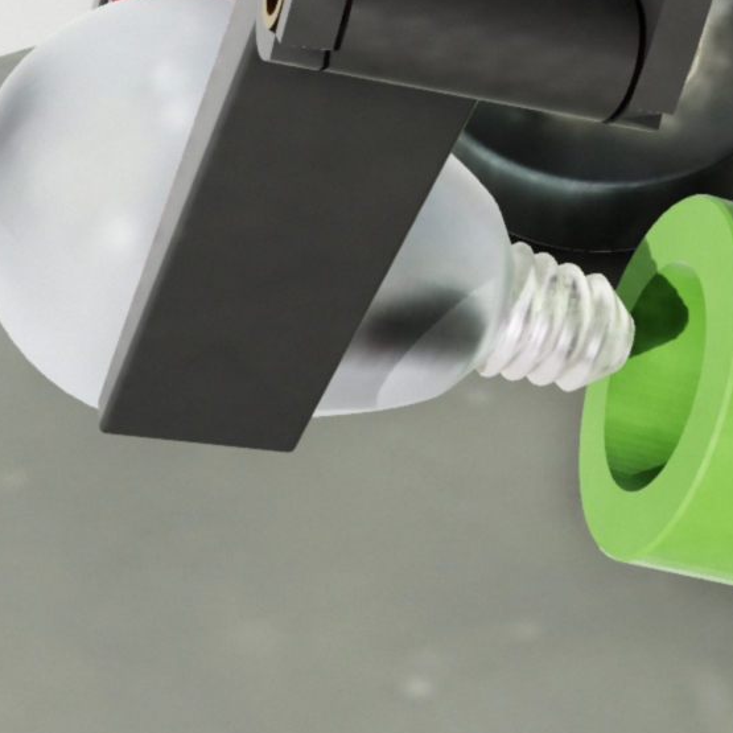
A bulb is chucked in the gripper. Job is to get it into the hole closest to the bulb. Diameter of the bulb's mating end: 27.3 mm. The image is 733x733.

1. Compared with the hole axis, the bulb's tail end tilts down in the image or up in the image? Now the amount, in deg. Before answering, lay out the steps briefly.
Leading end at (627, 345)
50 mm back along its center line: (275, 238)
If it were straight, that would be at (266, 256)
The difference has a component of 18.8 px up in the image
At about 7.97 px/mm, that's 18.8 / 7.97 = 2.4 mm
Its tail end leans asin(2.4 / 50) = 3° that way, so its leading end points down in the image
Final answer: up, 3 degrees

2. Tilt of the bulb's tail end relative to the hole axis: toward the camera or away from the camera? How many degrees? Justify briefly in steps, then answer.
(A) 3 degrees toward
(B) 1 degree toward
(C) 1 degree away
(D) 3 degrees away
Leading end at (627, 345)
50 mm back along its center line: (275, 238)
If it were straight, that would be at (266, 256)
The difference has a component of 3.2 px toward the camera
At about 1.34 px/mm, that's 3.2 / 1.34 = 2.4 mm
Its tail end leans asin(2.4 / 50) = 3° that way, so its leading end points away from the camera
Final answer: A

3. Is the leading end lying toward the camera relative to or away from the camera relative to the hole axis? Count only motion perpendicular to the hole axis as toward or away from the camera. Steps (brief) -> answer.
Leading end at (627, 345), hole at (652, 375)
Gap along the axis ≈ 3.4 mm
Pushed straight in, it lands at (650, 351)
Its miss has a component of 8.0 px away from the camera
Scale that way ≈ 2.73 px/mm
Offset = 8.0 / 2.73 = 2.9 mm
Final answer: away
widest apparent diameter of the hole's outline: 236 px
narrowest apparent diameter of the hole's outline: 88 px
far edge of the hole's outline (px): (612, 365)
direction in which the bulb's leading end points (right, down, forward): [0.90, 0.26, 0.34]
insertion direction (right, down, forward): [0.93, 0.22, 0.30]
